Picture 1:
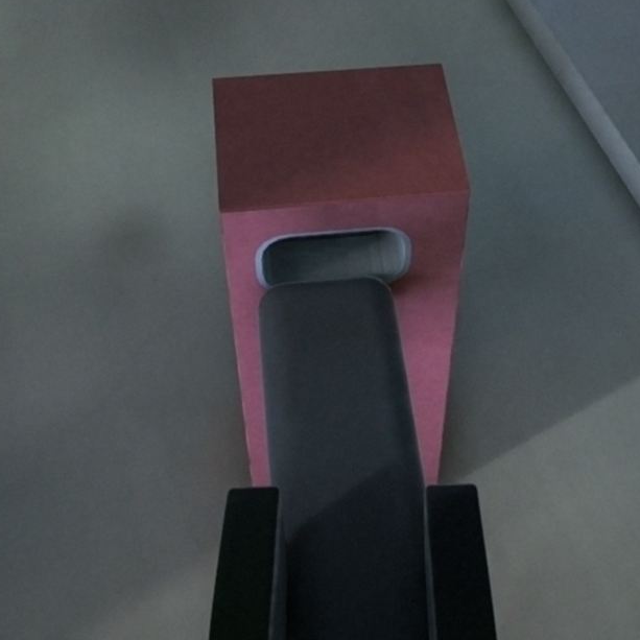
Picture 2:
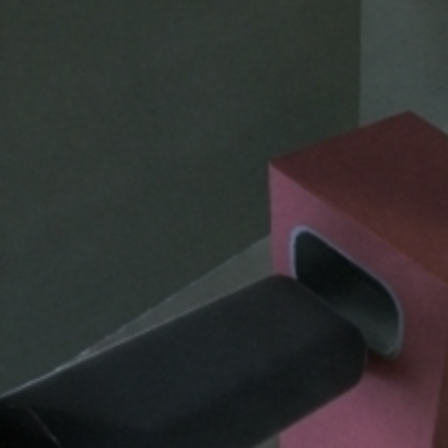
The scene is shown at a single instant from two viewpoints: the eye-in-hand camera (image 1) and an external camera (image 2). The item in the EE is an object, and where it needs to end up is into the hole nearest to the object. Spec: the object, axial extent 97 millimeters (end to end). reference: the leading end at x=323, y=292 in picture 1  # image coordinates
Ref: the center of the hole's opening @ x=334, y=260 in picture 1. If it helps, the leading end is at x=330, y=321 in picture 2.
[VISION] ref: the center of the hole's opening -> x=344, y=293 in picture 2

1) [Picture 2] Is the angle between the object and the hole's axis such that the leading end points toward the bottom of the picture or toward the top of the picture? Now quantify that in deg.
0°

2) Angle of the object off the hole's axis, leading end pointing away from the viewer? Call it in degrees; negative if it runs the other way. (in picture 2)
1

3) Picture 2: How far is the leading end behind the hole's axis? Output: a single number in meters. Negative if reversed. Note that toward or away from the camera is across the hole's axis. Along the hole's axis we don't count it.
0.0067

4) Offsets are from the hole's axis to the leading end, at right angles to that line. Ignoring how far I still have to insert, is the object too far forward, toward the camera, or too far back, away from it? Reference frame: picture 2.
It's too far back.

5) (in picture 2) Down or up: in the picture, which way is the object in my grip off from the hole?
down
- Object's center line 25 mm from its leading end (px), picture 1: x=338, y=411
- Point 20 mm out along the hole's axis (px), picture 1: x=346, y=355
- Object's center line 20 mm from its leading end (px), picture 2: x=231, y=373
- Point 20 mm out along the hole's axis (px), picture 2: x=244, y=345
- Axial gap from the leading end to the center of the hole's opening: 0.0013 m
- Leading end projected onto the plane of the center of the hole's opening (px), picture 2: x=335, y=318
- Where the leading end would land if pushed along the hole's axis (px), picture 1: x=323, y=286
